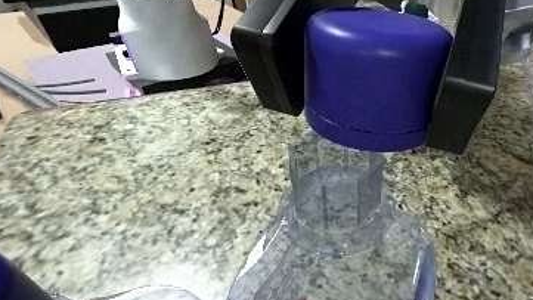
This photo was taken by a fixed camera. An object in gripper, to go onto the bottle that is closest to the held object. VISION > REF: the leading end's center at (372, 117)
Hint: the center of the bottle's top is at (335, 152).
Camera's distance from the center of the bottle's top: 8.1 cm
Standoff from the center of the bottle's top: 12 mm
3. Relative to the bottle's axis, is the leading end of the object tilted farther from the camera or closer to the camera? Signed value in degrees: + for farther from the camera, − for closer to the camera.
-6
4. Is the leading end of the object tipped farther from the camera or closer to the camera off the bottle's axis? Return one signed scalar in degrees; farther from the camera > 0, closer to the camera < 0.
-6
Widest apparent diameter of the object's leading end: 133 px
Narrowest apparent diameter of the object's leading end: 61 px
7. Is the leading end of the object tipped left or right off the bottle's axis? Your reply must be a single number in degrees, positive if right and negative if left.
-4
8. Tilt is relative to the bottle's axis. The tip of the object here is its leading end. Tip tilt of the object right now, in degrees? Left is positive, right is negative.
+4°
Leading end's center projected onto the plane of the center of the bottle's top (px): (370, 157)
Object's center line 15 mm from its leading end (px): (380, 49)
